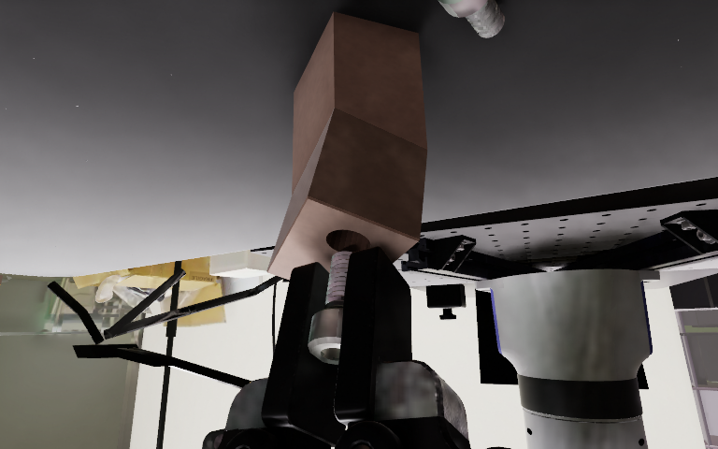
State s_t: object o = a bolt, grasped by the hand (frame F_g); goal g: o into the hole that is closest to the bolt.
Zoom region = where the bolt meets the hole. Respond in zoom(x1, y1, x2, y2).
zoom(250, 210, 450, 410)
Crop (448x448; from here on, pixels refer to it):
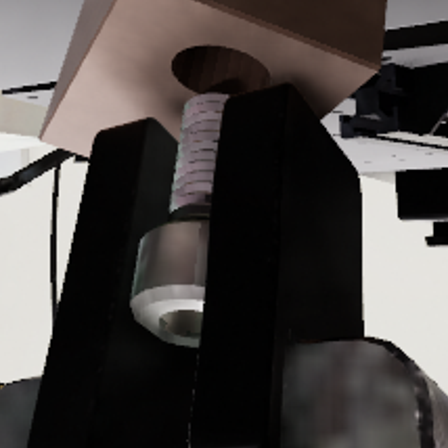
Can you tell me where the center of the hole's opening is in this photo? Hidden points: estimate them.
(221, 74)
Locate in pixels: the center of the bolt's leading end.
(217, 113)
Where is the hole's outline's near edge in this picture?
(226, 46)
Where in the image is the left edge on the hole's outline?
(170, 64)
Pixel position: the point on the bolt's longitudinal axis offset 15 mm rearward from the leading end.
(203, 232)
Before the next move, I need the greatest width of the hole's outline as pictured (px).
102
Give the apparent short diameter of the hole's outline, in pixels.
54
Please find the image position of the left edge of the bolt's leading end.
(183, 109)
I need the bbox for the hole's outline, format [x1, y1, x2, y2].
[170, 44, 271, 101]
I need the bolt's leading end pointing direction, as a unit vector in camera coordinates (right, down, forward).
[0.07, -0.75, 0.66]
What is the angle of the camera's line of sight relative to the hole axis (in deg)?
58
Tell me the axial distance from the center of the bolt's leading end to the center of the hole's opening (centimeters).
0.1
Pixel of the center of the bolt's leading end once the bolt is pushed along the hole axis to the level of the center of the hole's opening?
(218, 106)
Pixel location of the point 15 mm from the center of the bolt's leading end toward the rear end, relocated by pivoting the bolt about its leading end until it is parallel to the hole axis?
(191, 237)
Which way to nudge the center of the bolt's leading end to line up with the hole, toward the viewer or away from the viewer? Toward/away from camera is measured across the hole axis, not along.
toward
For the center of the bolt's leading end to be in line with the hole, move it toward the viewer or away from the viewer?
toward
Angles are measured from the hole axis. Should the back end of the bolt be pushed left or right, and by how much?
Left, 4°
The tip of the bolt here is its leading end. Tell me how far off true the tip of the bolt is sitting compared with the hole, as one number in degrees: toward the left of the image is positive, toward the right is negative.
4°
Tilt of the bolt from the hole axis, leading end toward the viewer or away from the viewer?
away
